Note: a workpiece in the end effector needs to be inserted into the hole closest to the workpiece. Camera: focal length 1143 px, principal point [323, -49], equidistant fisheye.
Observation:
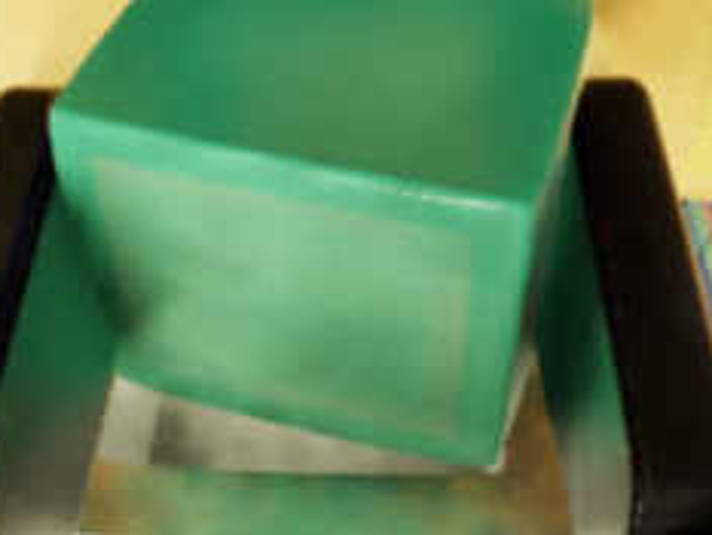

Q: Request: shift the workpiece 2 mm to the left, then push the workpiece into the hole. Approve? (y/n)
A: No. Roll the workpiece 14 deg anticlockwise, as seen from its back end. Then make that move, and push it straight in.
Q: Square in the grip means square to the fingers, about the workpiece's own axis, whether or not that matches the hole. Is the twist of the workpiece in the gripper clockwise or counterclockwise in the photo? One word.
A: clockwise
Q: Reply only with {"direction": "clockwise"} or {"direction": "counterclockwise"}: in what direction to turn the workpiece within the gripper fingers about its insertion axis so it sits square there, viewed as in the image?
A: {"direction": "counterclockwise"}
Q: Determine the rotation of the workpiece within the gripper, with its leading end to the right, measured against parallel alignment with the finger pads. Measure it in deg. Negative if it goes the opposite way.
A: -1
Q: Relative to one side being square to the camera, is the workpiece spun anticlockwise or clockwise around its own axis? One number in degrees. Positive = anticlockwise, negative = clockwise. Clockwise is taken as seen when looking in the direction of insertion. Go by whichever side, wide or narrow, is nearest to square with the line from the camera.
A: -15
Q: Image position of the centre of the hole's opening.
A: [315, 359]
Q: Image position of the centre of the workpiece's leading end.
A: [341, 336]
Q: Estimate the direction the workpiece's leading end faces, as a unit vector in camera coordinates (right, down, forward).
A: [0.00, 0.83, 0.55]
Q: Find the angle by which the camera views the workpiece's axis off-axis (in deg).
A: 37
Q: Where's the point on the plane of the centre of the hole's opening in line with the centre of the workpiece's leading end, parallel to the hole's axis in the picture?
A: [341, 358]
